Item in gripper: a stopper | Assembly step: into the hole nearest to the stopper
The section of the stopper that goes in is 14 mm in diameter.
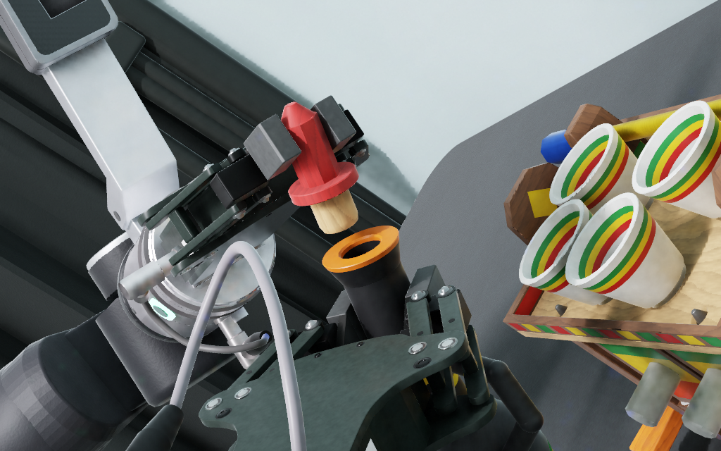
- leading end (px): (341, 225)
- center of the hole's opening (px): (360, 246)
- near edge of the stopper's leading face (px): (343, 231)
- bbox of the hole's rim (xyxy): [339, 235, 380, 257]
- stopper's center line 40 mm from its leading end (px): (296, 119)
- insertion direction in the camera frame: [0.38, 0.86, 0.34]

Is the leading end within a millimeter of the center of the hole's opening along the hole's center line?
no
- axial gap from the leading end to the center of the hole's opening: 7.1 mm
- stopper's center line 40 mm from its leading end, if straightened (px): (294, 119)
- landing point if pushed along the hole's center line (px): (349, 243)

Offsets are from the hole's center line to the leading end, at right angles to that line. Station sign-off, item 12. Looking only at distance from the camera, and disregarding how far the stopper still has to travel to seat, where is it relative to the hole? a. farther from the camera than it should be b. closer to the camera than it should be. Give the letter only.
a

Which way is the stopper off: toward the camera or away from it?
Away from the camera, 7.1 mm.

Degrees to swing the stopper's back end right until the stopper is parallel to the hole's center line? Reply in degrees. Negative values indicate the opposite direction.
-1
